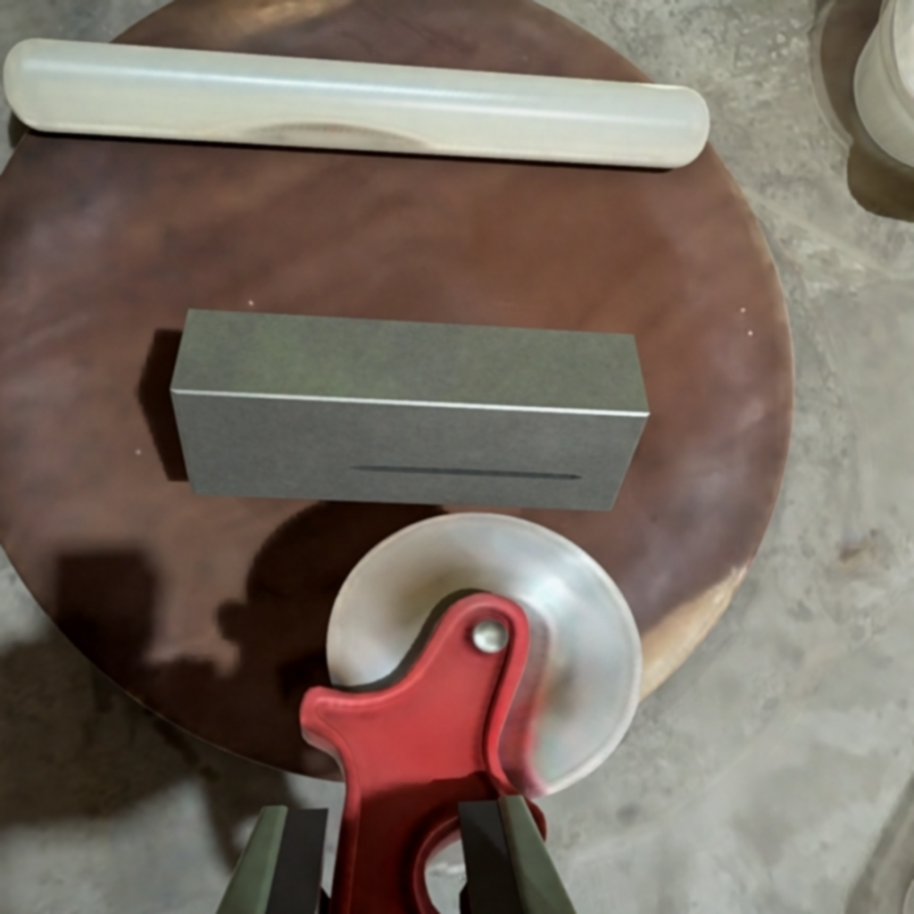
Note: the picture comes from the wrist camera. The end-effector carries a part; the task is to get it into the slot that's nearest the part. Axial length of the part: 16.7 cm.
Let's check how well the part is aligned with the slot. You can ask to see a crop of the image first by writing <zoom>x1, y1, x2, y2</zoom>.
<zoom>160, 344, 730, 914</zoom>
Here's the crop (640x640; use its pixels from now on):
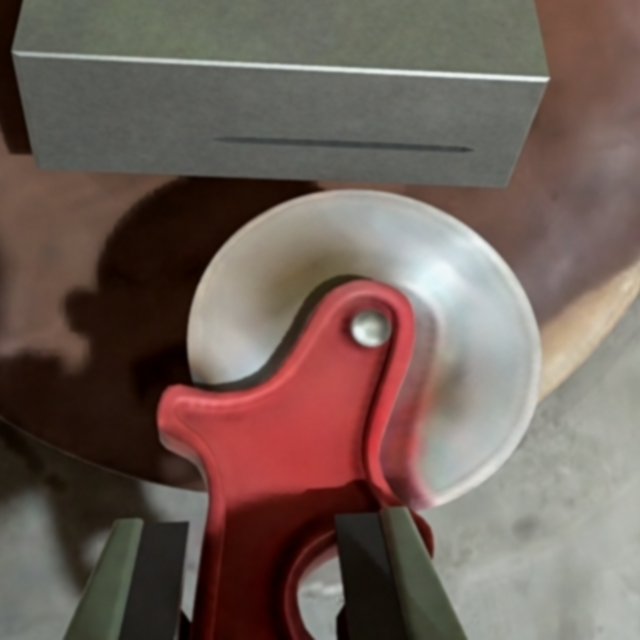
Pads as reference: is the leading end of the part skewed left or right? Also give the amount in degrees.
2 degrees right
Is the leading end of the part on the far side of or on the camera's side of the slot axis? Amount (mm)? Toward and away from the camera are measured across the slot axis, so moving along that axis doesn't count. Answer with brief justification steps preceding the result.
Leading end at (359, 190), slot at (345, 144)
Gap along the axis ≈ 13.1 mm
Pushed straight in, it lands at (357, 143)
Its miss has a component of 0.8 px towards the camera
Scale that way ≈ 2.68 px/mm
Offset = 0.8 / 2.68 = 0.3 mm
Final answer: 0.3 mm to the camera's side
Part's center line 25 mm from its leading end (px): (364, 289)
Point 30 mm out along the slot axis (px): (349, 257)
